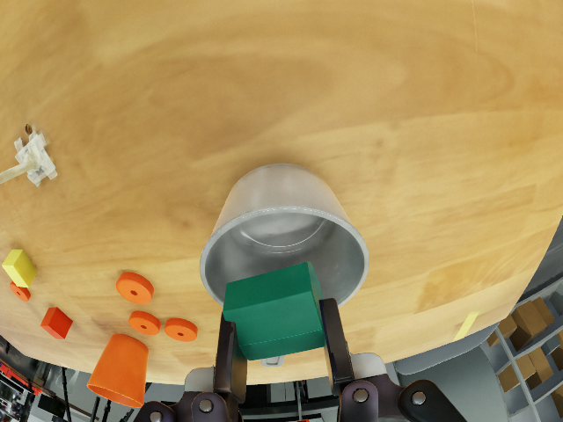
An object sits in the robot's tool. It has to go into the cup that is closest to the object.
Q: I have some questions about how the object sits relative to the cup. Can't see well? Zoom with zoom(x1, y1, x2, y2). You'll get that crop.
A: zoom(150, 60, 500, 410)
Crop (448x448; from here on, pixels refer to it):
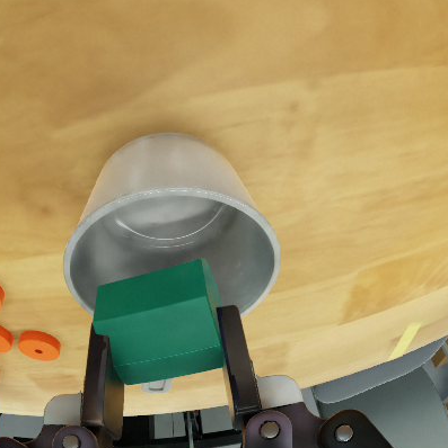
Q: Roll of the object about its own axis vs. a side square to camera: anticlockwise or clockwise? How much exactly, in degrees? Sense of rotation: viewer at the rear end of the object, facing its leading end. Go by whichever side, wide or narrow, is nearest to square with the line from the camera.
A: 18° anticlockwise
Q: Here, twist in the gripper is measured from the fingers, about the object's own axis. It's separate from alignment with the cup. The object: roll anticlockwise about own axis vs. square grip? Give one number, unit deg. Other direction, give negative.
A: 13
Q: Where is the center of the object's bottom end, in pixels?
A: (164, 283)
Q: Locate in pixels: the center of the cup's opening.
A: (173, 281)
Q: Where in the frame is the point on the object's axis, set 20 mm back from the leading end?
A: (167, 325)
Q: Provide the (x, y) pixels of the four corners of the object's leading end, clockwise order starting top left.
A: (111, 280), (204, 254), (217, 285), (130, 307)
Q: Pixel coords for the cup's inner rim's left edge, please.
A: (72, 284)
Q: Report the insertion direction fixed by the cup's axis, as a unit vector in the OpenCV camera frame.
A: [-0.04, -0.56, 0.83]
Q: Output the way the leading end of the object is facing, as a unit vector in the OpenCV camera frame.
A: [-0.05, -0.55, 0.83]
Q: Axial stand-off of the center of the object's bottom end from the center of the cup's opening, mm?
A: 1.2 mm
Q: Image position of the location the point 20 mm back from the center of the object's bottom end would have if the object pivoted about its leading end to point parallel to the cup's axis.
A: (166, 326)
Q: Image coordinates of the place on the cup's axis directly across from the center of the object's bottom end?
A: (173, 283)
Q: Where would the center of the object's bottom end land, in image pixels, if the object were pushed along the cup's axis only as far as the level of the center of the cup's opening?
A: (164, 281)
